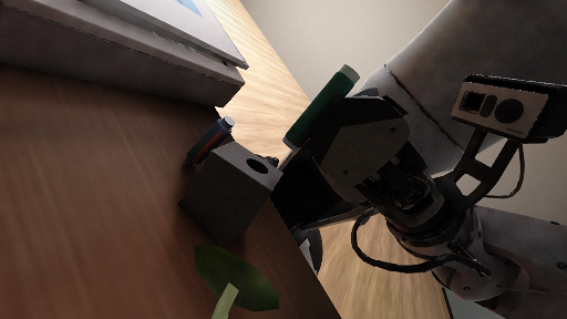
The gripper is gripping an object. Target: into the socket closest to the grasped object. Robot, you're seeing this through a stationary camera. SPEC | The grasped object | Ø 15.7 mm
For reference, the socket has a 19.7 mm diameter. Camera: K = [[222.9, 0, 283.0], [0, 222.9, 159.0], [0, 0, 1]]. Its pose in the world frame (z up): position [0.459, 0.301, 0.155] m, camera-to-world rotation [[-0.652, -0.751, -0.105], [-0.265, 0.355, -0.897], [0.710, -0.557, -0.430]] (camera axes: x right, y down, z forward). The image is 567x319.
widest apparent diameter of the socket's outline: 25 px
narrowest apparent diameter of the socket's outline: 10 px
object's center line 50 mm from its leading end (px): (334,91)
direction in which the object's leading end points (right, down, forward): [-0.63, 0.73, 0.26]
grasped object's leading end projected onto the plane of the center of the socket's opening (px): (271,173)
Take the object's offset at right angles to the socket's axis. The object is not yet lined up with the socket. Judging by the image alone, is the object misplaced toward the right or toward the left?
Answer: Toward the right
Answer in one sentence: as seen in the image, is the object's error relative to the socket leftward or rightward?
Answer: Its error is rightward.
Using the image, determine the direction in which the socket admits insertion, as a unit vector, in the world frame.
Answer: [-0.30, 0.13, -0.95]
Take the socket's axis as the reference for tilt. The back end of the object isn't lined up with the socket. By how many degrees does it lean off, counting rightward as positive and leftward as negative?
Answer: +8°
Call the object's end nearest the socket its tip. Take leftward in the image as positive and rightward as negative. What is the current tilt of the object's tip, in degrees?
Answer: 8°
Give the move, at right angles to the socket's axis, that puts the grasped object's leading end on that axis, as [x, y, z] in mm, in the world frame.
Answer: [11.8, 3.6, -3.2]
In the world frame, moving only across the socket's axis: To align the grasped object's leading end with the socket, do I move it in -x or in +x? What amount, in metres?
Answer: +x, 0.0118 m
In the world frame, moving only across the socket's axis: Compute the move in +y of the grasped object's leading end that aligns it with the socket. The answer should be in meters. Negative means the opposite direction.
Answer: 0.0036
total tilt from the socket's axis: 8 deg
